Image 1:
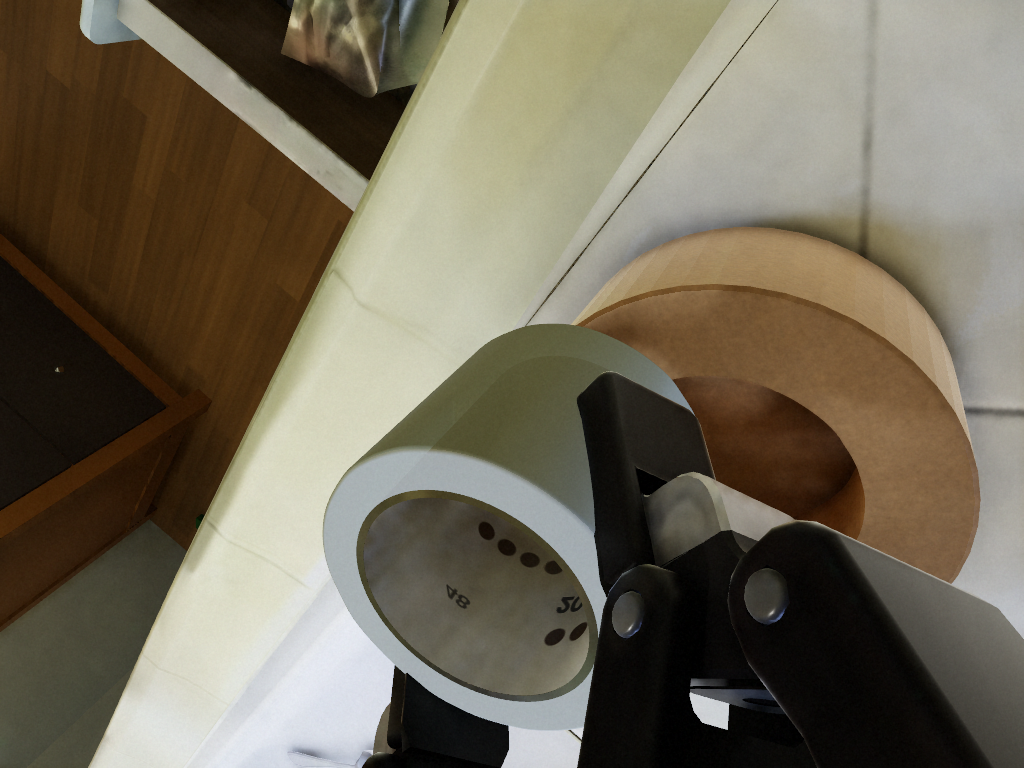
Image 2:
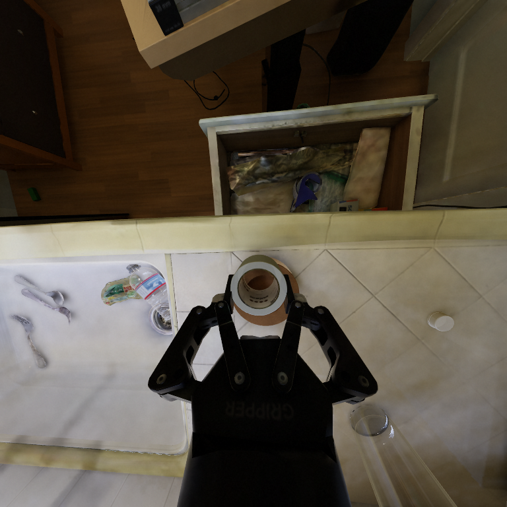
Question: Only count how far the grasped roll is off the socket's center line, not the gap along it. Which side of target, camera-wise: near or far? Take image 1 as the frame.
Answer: Near.
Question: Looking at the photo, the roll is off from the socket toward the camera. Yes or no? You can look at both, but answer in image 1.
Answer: Yes
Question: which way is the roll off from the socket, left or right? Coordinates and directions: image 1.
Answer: left
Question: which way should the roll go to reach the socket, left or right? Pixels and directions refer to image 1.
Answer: right
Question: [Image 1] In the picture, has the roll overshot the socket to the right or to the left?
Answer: It has overshot to the left.
